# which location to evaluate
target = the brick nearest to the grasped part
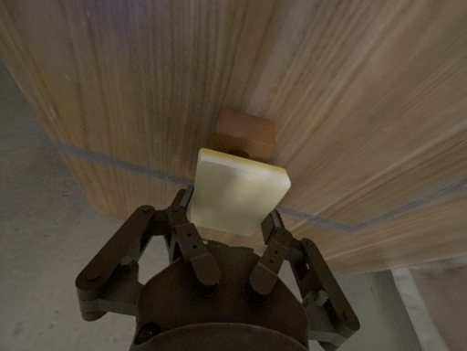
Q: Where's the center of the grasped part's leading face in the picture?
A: [230, 193]
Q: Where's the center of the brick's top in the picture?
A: [232, 176]
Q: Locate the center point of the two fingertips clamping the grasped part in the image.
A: [229, 201]
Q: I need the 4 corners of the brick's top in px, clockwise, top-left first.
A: [214, 130], [277, 146], [244, 206], [203, 197]
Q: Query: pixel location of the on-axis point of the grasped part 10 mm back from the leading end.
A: [229, 202]
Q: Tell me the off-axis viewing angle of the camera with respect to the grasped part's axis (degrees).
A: 53
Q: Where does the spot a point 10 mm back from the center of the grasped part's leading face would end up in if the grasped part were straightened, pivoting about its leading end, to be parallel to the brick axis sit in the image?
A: [228, 202]
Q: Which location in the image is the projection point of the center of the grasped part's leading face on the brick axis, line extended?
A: [230, 188]
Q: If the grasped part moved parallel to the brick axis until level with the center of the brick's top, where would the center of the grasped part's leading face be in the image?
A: [231, 182]
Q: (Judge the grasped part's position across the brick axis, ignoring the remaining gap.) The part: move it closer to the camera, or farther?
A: Closer
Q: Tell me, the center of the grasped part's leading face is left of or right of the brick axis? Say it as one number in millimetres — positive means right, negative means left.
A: 0
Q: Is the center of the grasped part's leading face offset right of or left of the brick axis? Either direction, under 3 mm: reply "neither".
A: neither
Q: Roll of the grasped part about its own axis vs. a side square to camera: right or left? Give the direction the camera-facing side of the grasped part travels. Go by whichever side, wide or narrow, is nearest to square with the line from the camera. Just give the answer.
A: Right
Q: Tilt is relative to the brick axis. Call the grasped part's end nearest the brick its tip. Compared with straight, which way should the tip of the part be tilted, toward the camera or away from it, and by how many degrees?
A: Toward the camera, 3°
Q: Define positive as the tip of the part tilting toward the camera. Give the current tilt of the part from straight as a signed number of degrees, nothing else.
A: -3
